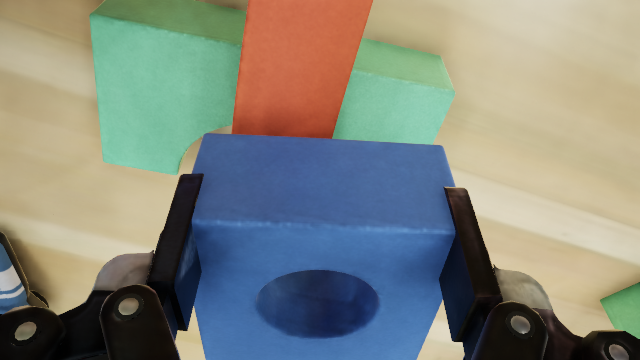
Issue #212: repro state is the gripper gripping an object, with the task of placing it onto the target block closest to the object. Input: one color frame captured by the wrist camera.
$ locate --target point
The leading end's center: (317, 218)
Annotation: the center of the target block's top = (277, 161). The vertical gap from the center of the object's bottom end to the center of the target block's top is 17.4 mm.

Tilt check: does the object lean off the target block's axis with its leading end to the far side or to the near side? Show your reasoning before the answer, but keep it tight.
If it were straight, the object would be seen about 44° from end-on
It's seen about 47° from end-on
Its rear end leans 47 - 44 = 3° to the far side, so its leading end points to the near side
Answer: Near side

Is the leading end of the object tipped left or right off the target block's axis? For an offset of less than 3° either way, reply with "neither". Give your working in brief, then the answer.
Leading end at (317, 218)
30 mm back along its center line: (317, 288)
If it were straight, that would be at (315, 284)
The difference has a component of 2.2 px right
At about 3.15 px/mm, that's 2.2 / 3.15 = 0.7 mm
Its rear end leans asin(0.7 / 30) = 1° that way, so its leading end points left
Answer: neither

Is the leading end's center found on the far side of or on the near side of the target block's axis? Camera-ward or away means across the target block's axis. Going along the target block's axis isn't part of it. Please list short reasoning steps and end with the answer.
Leading end at (317, 218), target block at (277, 161)
Gap along the axis ≈ 17.4 mm
Pushed straight on, it lands at (318, 187)
Its miss has a component of 22.4 px to the far side
Scale that way ≈ 2.03 px/mm
Offset = 22.4 / 2.03 = 11.0 mm
Answer: Far side

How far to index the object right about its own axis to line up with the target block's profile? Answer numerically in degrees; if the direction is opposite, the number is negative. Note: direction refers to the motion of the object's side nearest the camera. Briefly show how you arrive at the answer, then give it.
Across its leading end, its midline runs from (213, 213) to (420, 223)
Matched to the target block, that would run from (213, 203) to (416, 232)
So it's rolled about 8° left
Answer: 8

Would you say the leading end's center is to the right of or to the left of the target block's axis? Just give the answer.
Right

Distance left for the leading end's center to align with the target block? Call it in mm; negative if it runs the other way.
16.6

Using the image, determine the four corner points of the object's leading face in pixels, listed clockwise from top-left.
(202, 130), (445, 142), (401, 282), (221, 275)

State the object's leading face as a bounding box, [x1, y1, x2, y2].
[202, 130, 445, 282]

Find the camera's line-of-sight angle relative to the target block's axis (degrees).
37°

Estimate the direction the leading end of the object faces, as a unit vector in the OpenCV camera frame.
[0.00, -0.68, 0.74]
